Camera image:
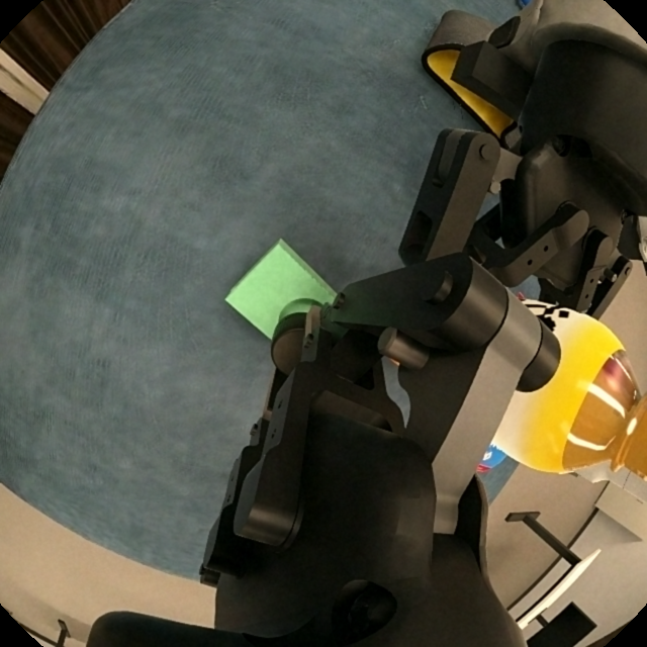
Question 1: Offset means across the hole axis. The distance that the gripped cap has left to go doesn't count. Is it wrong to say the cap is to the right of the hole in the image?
Yes
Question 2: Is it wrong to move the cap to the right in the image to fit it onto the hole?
No
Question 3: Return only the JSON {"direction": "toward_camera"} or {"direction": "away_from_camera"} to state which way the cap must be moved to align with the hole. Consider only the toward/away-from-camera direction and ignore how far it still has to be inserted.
{"direction": "away_from_camera"}
